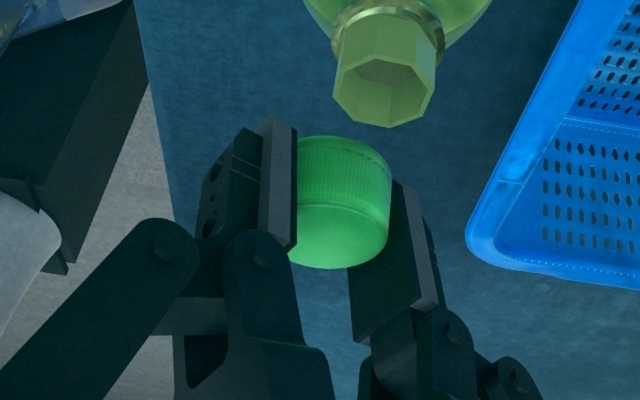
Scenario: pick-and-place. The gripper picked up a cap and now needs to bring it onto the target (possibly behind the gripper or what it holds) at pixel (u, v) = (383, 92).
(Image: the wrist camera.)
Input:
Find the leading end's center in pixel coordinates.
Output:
(328, 176)

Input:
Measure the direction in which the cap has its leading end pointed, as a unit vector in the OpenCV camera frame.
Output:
[0.07, -0.81, 0.58]

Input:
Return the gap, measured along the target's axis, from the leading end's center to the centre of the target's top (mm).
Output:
18.7

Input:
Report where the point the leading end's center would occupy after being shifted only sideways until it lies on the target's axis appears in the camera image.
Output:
(377, 149)

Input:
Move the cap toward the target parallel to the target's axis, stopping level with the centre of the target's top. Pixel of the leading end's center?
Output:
(337, 120)

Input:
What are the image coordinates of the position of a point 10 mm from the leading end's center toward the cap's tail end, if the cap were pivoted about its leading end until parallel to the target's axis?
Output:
(323, 209)

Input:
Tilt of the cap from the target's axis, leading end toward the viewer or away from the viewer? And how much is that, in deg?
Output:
0°

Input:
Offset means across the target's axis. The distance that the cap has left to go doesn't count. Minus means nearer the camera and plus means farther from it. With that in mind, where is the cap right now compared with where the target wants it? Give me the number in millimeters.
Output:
+12.1 mm

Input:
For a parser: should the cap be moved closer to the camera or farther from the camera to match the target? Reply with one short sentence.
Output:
It should be moved closer to the camera.

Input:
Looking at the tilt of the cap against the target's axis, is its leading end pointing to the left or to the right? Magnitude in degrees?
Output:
4° left

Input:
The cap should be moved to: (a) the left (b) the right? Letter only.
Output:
b

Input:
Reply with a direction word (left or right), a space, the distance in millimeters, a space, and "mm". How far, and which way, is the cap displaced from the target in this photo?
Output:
left 10.6 mm
